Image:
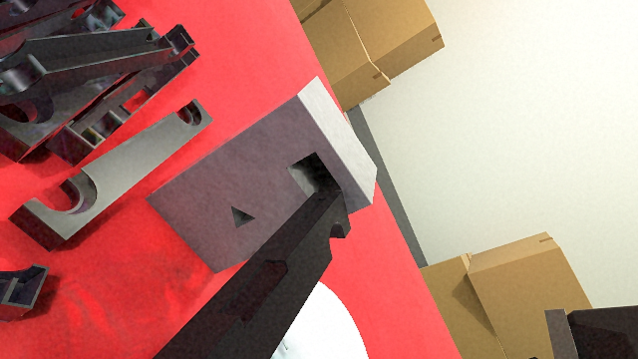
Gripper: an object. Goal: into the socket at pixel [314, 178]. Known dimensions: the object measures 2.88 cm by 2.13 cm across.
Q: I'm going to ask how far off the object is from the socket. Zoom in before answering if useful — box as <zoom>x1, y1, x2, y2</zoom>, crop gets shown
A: <zoom>200, 120, 430, 350</zoom>
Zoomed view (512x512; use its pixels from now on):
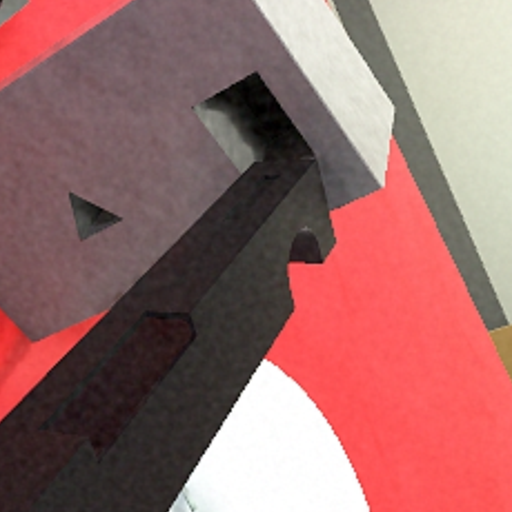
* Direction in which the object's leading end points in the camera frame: [0.40, -0.39, 0.83]
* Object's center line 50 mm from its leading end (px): (223, 293)

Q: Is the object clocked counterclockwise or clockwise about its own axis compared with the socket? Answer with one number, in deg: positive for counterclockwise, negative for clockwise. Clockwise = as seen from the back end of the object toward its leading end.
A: -19

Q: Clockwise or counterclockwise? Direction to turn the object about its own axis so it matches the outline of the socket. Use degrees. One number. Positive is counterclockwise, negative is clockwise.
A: 19
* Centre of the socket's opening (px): (253, 131)
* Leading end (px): (295, 202)

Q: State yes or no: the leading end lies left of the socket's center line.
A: No

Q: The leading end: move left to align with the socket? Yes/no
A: Yes
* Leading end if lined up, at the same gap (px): (250, 139)
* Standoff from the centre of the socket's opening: 4.8 mm
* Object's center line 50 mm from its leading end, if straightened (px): (260, 310)
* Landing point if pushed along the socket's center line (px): (298, 193)

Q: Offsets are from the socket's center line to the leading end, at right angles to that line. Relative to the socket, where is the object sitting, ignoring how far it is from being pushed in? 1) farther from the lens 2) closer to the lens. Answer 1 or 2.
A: 1

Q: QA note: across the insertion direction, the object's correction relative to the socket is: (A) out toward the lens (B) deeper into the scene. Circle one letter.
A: A
